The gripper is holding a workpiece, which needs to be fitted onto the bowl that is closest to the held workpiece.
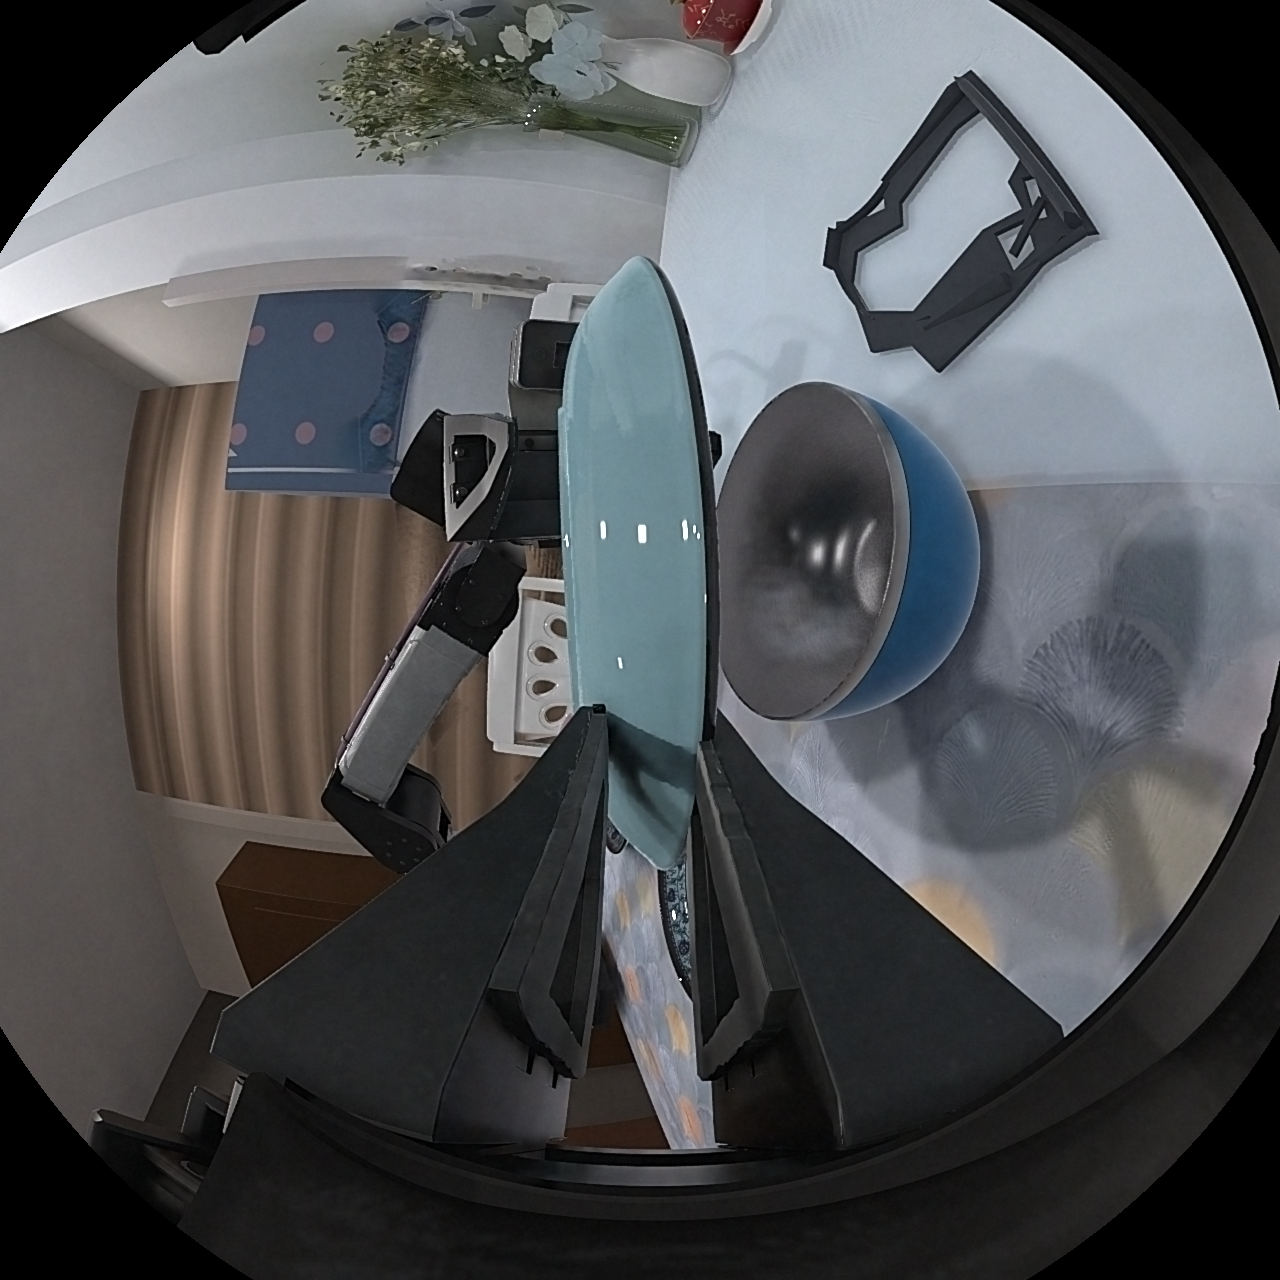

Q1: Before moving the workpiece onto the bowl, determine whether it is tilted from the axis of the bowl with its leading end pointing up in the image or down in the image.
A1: up
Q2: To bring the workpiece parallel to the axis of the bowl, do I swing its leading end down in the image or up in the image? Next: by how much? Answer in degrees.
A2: down, 9°
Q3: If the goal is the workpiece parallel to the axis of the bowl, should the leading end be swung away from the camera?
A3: yes
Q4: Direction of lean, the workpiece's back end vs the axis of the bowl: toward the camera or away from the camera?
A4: away
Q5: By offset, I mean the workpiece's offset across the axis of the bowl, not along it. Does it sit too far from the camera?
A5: No.
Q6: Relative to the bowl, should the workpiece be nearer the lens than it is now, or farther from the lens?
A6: Farther
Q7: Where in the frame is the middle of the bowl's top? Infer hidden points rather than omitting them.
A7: [776, 547]
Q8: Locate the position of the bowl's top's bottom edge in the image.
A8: [750, 712]
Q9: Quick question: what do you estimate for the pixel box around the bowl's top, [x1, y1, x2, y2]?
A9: [707, 380, 896, 721]
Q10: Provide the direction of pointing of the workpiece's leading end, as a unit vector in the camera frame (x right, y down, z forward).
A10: [0.99, -0.07, 0.15]
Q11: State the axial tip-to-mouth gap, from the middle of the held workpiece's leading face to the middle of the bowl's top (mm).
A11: 53.3 mm
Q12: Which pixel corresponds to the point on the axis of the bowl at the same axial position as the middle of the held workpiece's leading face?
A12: [632, 526]
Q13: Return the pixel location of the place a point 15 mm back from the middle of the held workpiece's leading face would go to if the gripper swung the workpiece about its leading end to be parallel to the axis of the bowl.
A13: [584, 559]
